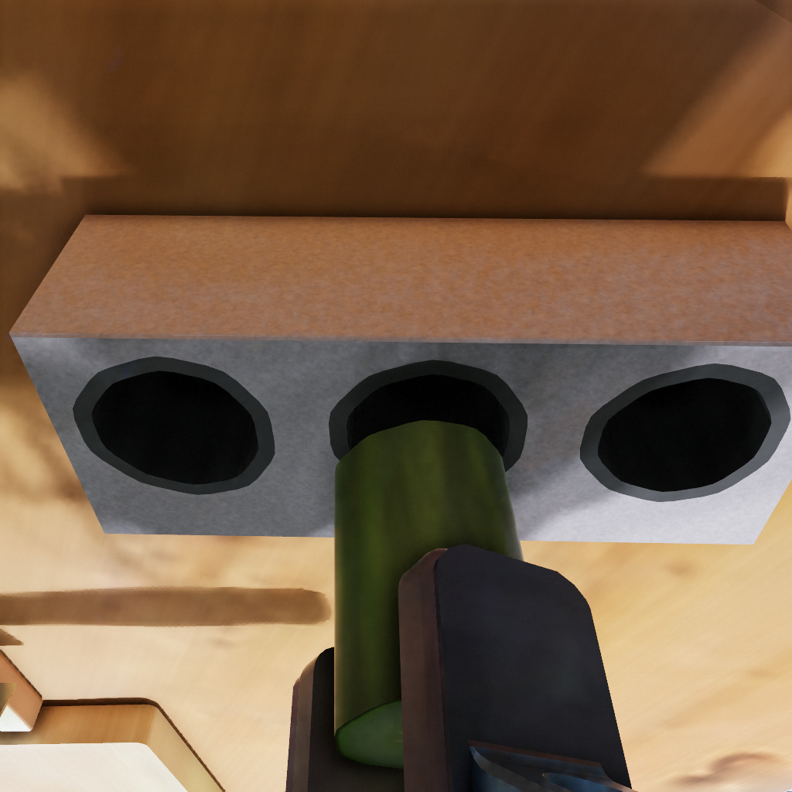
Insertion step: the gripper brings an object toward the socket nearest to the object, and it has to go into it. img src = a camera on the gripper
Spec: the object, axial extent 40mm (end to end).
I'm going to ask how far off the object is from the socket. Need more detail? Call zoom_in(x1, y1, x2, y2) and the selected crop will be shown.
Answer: zoom_in(340, 310, 640, 610)
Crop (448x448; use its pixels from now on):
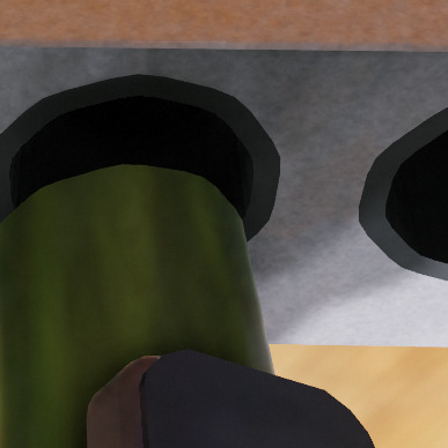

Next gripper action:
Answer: Swing the object's rear end 4.6° to the left, pivoting on its leading end. Shift the object 1.6 mm to the right. Then slide it straight in.
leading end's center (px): (119, 251)
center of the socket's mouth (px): (133, 187)
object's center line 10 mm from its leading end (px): (128, 329)
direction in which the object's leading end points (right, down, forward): [-0.06, -0.71, 0.71]
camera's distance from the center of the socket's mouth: 12.3 cm
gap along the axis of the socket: 9.4 mm
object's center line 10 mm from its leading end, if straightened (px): (119, 328)
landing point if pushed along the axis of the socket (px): (119, 187)
